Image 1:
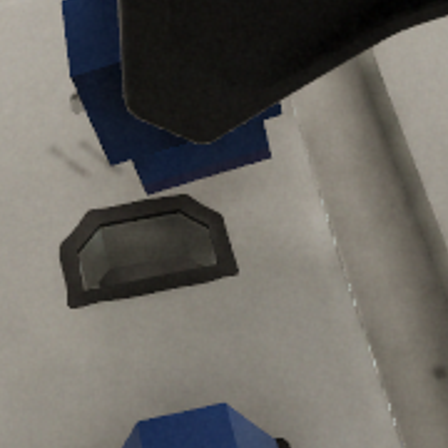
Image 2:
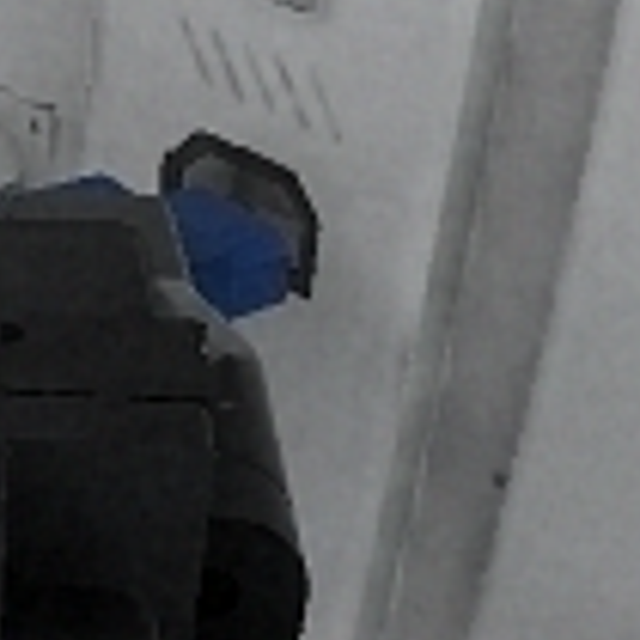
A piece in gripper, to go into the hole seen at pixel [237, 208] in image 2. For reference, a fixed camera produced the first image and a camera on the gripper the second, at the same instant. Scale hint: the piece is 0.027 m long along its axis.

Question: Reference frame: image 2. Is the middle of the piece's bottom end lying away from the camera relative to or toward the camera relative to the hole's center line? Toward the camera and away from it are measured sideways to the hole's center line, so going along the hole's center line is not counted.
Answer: toward
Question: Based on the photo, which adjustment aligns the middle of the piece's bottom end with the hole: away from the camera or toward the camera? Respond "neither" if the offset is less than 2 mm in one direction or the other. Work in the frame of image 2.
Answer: away
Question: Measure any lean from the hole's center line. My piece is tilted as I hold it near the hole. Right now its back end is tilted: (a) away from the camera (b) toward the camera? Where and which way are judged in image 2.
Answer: a
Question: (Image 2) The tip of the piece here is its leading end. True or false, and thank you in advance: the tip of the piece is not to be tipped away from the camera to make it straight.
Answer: False
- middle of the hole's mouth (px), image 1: (144, 246)
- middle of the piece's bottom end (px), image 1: (203, 152)
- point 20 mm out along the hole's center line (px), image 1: (131, 153)
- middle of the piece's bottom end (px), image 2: (235, 239)
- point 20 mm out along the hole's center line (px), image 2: (123, 257)
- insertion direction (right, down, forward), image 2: [0.64, -0.29, 0.71]
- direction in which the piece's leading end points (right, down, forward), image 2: [0.76, -0.24, 0.60]
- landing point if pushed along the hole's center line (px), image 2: (306, 206)
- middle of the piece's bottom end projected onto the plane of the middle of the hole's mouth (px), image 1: (205, 211)
